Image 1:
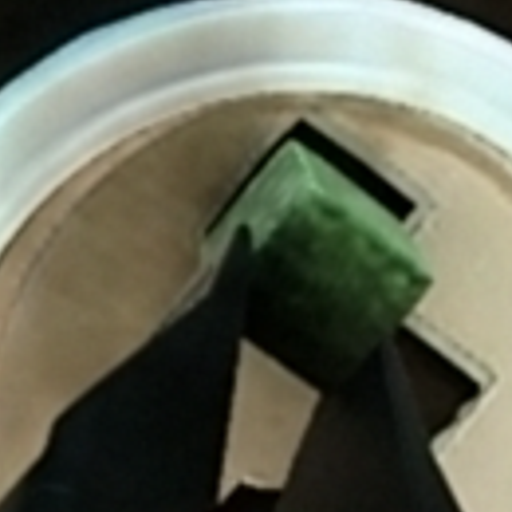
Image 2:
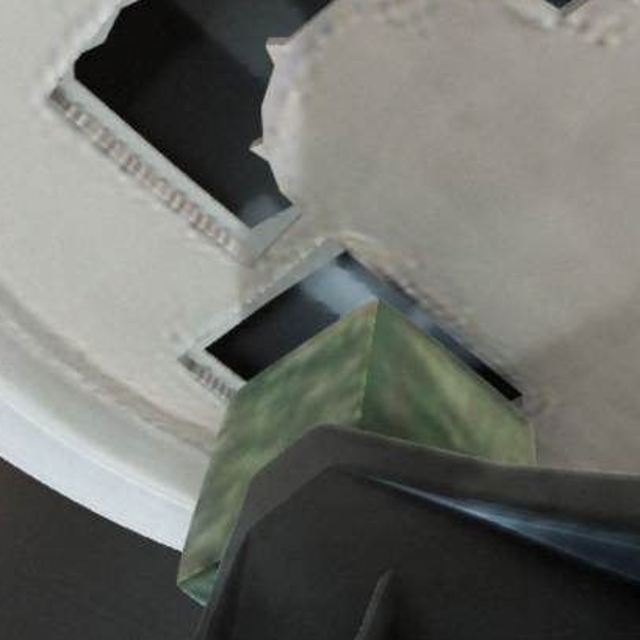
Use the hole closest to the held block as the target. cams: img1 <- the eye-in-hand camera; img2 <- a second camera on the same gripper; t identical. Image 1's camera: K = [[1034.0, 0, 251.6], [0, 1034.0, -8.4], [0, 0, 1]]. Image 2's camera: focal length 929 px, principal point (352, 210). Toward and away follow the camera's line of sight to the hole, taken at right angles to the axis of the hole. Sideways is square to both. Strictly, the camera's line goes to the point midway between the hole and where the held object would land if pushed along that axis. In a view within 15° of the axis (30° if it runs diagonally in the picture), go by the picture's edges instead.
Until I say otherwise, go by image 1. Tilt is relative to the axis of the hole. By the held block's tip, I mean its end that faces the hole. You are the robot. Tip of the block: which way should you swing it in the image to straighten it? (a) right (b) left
b
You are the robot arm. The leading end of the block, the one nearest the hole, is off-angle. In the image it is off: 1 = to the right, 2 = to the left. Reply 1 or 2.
1
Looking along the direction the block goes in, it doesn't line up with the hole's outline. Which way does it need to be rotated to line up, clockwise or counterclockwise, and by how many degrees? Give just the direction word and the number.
counterclockwise 2
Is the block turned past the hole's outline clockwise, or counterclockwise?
clockwise
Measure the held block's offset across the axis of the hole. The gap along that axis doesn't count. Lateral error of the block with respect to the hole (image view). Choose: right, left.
Left
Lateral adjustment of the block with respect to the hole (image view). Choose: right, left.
Right
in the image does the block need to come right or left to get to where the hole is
right
